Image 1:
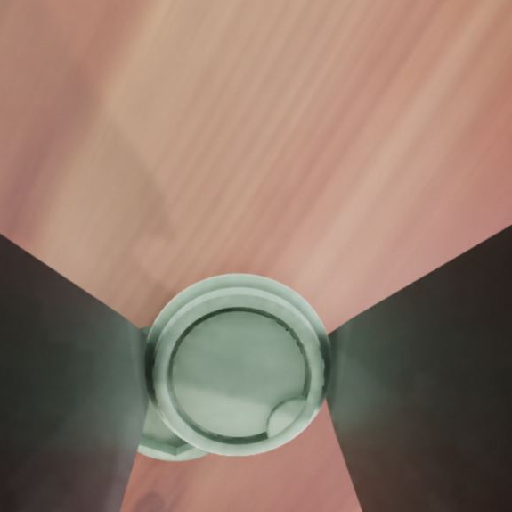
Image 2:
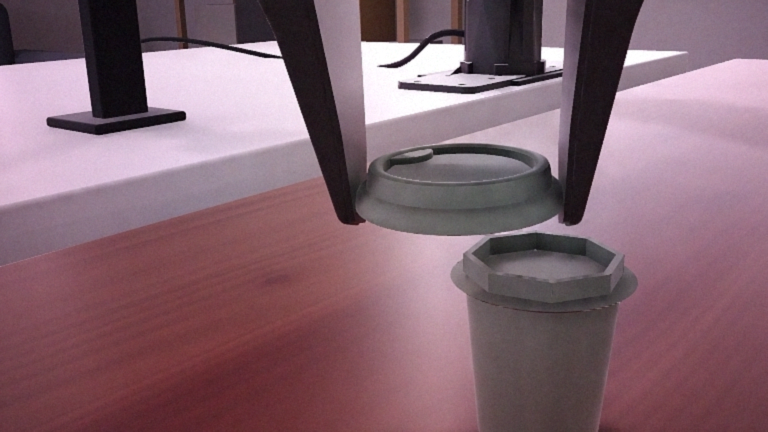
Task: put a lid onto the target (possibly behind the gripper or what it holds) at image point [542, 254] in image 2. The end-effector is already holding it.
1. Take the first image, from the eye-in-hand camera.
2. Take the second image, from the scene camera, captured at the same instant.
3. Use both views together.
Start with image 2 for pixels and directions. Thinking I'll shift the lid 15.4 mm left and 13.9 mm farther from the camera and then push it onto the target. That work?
Not yet. That move goes the wrong way. Move the lid 15.4 mm right and 13.9 mm farther from the camera. Then slide it straight on.
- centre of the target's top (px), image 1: [170, 402]
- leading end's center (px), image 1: [238, 366]
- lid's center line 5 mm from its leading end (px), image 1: [238, 374]
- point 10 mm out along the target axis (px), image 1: [163, 422]
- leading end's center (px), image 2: [458, 202]
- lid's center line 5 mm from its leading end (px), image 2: [458, 174]
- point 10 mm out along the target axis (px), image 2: [544, 204]
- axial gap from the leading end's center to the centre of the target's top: 13.9 mm
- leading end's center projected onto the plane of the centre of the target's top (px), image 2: [458, 277]
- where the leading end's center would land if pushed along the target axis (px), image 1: [237, 345]

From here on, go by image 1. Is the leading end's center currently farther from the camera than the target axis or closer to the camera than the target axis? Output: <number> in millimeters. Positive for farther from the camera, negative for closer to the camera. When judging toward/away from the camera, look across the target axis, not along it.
-16.5

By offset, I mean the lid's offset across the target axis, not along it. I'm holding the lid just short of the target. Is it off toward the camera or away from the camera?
It's off toward the camera.

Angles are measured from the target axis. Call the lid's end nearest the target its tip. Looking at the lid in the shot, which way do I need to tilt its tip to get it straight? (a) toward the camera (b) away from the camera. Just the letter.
a

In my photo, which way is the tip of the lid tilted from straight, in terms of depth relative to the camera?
Away from the camera
